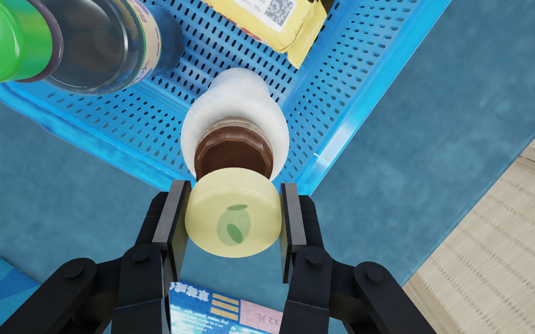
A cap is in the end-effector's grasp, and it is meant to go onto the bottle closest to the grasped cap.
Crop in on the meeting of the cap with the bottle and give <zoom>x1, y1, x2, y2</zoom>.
<zoom>160, 110, 350, 300</zoom>
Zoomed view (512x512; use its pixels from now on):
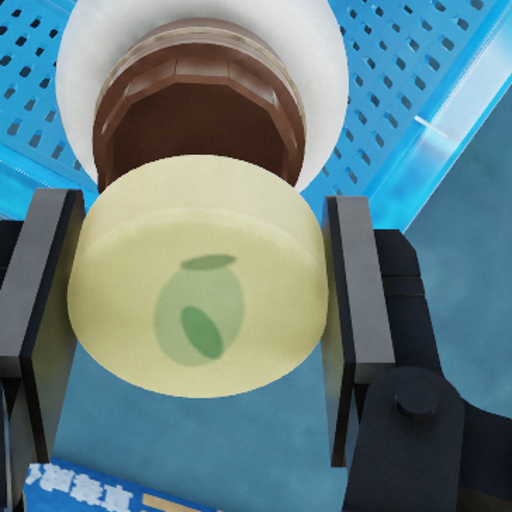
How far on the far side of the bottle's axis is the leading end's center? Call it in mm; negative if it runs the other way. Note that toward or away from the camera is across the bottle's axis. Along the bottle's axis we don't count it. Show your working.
Leading end at (203, 248), bottle at (197, 171)
Gap along the axis ≈ 7.5 mm
Pushed straight on, it lands at (203, 229)
Its miss has a component of 58.1 px to the far side
Scale that way ≈ 5.42 px/mm
Offset = 58.1 / 5.42 = 10.7 mm
Answer: 10.7
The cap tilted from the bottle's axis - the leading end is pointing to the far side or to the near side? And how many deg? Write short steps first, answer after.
If it were straight, the cap would be seen about 26° from end-on
It's seen about 42° from end-on
Its back end leans 42 - 26 = 16° to the far side, so its leading end points to the near side
Answer: Near side, 16°
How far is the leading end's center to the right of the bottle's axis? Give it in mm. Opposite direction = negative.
1.8
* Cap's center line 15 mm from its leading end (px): (198, 315)
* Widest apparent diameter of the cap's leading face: 242 px
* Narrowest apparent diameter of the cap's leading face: 181 px
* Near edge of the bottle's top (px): (203, 72)
